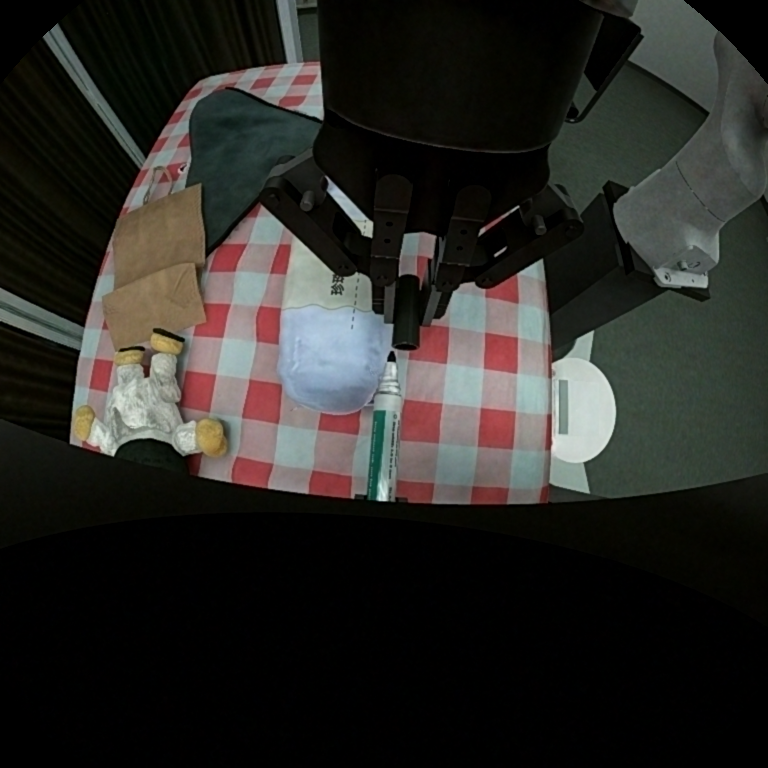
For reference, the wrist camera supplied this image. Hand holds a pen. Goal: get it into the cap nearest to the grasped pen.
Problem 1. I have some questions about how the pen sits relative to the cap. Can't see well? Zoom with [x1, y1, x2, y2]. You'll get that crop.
[360, 310, 460, 410]
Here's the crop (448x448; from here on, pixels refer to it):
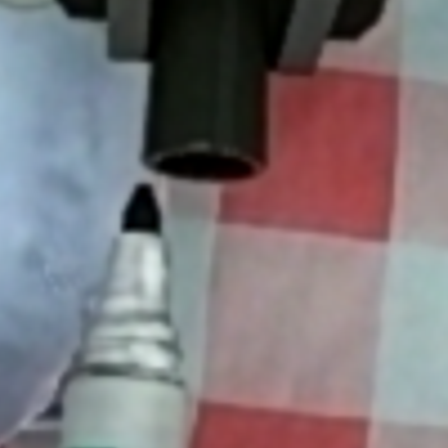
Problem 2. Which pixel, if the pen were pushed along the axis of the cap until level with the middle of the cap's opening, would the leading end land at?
(145, 167)
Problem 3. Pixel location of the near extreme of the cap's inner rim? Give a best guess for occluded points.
(206, 153)
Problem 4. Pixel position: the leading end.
(144, 183)
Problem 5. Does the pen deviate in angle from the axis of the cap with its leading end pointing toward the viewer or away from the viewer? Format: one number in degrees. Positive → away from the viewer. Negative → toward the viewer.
+4
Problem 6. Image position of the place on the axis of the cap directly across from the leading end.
(203, 183)
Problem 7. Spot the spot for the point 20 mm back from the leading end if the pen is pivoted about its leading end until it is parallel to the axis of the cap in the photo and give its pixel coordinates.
(135, 337)
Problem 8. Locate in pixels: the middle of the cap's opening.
(204, 166)
